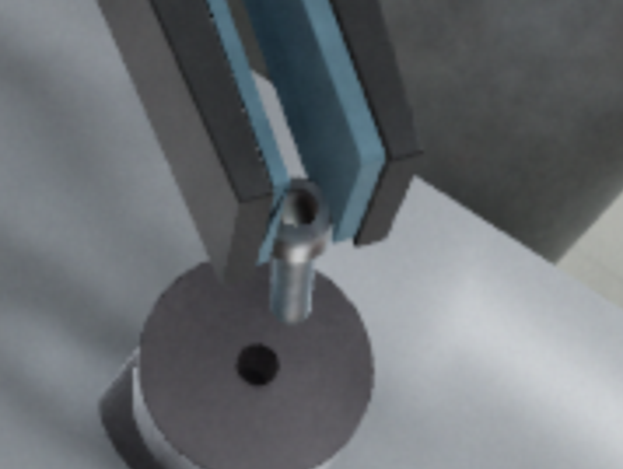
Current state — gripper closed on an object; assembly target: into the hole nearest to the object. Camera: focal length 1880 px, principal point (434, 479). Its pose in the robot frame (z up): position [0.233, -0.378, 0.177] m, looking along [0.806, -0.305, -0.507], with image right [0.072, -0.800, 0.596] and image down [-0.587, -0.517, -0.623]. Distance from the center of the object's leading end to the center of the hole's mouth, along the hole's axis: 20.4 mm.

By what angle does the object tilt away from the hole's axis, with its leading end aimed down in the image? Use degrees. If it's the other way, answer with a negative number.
14

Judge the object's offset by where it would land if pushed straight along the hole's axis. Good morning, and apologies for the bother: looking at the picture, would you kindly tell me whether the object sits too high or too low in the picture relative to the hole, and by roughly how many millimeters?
Too high, by 3.4 mm

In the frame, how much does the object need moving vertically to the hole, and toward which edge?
3.4 mm, toward the bottom edge

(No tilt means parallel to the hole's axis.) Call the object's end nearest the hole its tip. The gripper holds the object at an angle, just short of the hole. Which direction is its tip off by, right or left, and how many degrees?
Right, 5 degrees

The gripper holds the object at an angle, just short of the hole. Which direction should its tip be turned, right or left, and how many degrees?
Left, 5 degrees

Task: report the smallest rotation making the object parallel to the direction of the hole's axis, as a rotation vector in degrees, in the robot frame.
[7, -10, 9]

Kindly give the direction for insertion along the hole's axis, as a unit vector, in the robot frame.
[0.67, -0.22, -0.71]

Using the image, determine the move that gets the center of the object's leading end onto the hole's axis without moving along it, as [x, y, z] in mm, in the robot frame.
[-2.9, 0.4, -2.9]
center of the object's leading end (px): (290, 307)
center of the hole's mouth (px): (257, 365)
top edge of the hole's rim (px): (258, 343)
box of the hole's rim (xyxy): [236, 344, 279, 385]
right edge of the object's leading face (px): (310, 308)
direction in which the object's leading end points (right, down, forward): [-0.10, 0.40, 0.91]
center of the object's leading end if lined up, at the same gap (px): (273, 331)
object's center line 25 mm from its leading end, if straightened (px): (315, 256)
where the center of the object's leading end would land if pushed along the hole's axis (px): (273, 343)
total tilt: 15°
